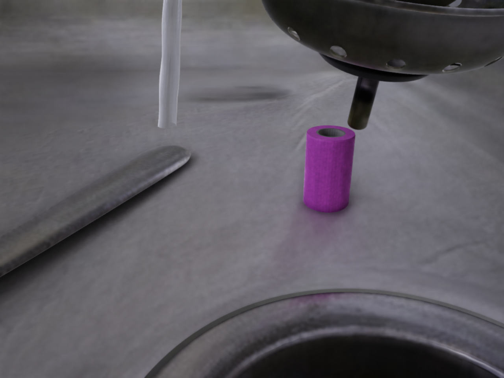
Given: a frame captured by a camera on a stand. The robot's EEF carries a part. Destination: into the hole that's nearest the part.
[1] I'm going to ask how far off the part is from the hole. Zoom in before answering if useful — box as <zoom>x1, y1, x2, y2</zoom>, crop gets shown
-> <zoom>270, 0, 420, 150</zoom>
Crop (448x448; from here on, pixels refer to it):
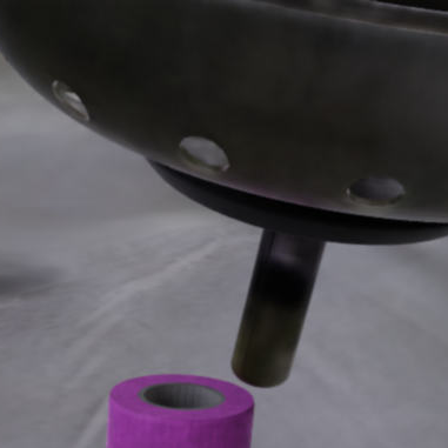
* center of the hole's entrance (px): [181, 396]
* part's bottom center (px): [258, 377]
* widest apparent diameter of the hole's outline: 76 px
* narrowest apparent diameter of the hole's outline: 24 px
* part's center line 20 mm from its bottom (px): [300, 213]
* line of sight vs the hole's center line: 72°
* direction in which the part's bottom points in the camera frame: [-0.09, 0.78, 0.62]
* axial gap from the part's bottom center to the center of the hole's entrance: 4.1 mm
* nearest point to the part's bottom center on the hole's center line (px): [183, 362]
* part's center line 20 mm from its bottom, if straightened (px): [275, 198]
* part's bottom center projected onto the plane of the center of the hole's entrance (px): [254, 411]

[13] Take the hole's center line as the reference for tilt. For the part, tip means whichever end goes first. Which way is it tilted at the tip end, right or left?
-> left

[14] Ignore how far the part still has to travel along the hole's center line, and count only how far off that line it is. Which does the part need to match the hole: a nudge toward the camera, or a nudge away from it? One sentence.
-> It needs a nudge away from the camera.

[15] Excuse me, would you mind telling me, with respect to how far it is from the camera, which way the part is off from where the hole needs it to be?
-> Too near the camera

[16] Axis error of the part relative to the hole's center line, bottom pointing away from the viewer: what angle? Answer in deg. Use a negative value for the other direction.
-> 12

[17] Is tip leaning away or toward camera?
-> away
